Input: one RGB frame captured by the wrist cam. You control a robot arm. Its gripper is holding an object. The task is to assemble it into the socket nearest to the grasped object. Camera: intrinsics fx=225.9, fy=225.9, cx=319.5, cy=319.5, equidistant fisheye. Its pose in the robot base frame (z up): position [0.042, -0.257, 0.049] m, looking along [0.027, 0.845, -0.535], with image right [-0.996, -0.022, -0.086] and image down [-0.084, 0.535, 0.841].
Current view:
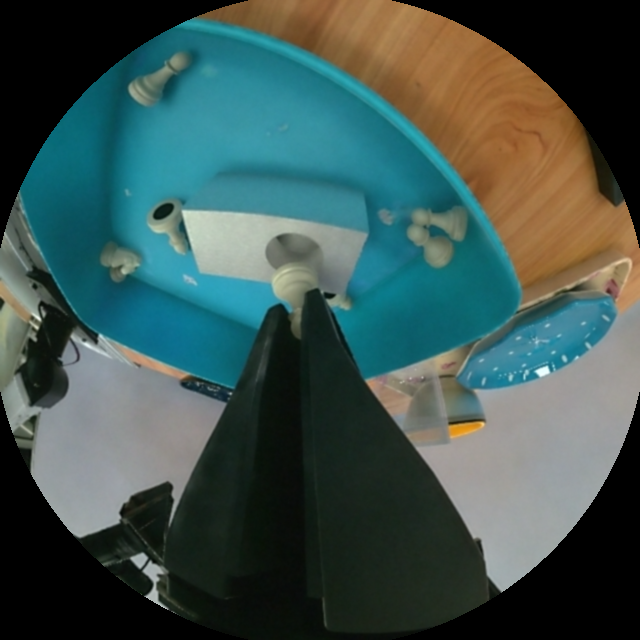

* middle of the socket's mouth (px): (294, 256)
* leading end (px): (294, 278)
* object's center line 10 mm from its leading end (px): (298, 300)
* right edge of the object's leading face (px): (315, 277)
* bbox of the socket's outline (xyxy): [265, 232, 323, 276]
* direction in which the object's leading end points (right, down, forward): [-0.22, -0.84, 0.50]
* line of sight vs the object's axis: 48 deg
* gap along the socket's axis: 5.6 mm
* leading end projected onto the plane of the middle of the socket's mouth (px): (296, 267)
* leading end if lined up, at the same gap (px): (291, 267)

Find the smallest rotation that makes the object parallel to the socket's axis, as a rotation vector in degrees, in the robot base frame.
[2, 18, 0]

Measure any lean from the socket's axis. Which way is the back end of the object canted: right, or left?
It's canted right.

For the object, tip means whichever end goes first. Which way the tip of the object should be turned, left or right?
It should be turned to the right.

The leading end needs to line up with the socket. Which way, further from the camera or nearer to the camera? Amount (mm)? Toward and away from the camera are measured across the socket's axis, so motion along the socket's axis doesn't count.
nearer, 5.0 mm

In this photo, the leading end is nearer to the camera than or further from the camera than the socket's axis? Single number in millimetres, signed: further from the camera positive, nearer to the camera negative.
5.0
